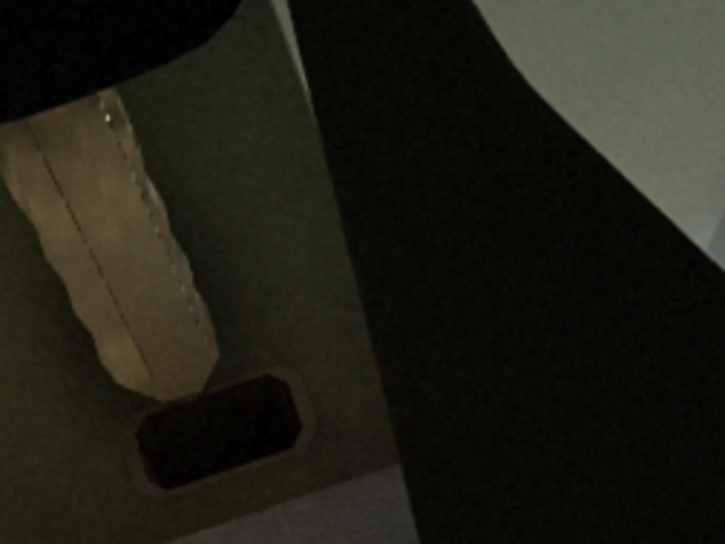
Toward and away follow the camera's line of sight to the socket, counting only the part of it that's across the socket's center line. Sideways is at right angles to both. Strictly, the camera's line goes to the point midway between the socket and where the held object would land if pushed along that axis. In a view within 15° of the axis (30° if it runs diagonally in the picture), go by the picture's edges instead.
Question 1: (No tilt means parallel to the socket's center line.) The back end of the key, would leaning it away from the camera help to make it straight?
No

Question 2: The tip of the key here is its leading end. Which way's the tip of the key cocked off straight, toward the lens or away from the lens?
Toward

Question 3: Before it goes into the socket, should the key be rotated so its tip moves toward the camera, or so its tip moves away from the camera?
It should be rotated so its tip moves away from the camera.

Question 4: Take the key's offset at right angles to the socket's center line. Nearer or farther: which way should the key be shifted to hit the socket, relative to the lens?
Nearer

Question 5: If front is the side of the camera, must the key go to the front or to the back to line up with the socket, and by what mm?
To the front, 2 mm.

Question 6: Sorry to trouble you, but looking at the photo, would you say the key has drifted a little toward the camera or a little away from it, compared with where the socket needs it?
away

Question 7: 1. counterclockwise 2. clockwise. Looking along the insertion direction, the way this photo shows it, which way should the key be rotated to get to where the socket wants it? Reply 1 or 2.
1

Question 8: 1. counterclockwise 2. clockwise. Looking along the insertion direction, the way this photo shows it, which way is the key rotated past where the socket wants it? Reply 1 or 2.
2

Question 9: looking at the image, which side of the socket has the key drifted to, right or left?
left
